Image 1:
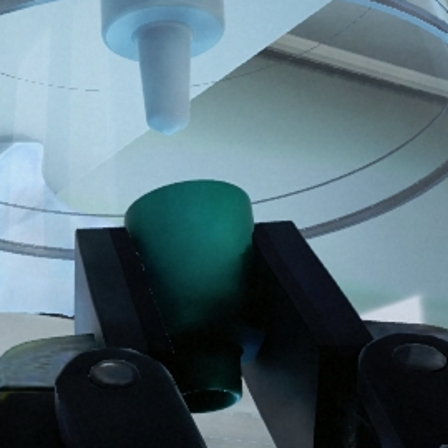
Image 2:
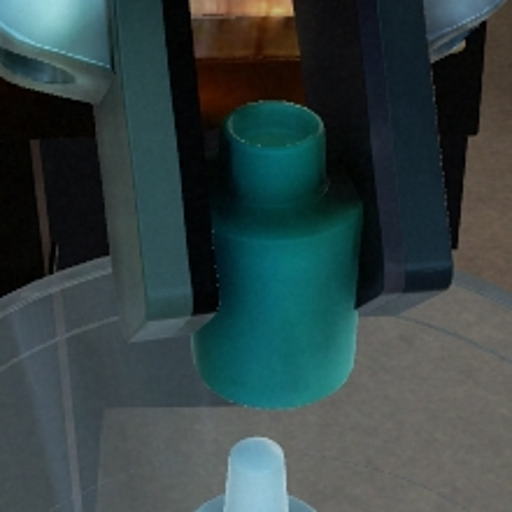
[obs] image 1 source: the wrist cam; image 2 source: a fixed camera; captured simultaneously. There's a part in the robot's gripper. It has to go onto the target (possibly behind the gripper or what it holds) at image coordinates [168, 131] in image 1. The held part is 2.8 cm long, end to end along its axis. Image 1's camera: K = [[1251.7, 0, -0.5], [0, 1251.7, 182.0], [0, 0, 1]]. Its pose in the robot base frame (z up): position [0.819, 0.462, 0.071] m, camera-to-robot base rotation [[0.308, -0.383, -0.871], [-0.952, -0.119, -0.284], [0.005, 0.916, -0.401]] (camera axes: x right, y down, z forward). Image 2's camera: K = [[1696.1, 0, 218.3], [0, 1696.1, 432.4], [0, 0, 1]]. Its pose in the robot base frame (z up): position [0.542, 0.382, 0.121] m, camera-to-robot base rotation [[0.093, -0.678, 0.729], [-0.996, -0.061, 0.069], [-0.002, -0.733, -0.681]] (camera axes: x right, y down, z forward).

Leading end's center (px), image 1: (185, 207)
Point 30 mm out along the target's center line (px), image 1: (182, 337)
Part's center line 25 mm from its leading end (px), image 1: (201, 382)
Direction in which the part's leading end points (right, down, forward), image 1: [-0.01, -0.88, 0.48]
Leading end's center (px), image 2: (272, 360)
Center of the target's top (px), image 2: (257, 446)
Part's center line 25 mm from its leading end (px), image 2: (272, 148)
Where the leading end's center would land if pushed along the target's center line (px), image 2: (270, 442)
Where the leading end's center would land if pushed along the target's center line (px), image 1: (180, 130)
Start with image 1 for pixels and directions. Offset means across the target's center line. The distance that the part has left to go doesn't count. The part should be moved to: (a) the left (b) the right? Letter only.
a
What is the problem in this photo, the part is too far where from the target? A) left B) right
B
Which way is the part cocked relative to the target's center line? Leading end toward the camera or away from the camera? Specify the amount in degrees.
Away, 5°
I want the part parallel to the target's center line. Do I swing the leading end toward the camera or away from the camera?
Toward
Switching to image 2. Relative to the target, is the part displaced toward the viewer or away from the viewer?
Away from the viewer
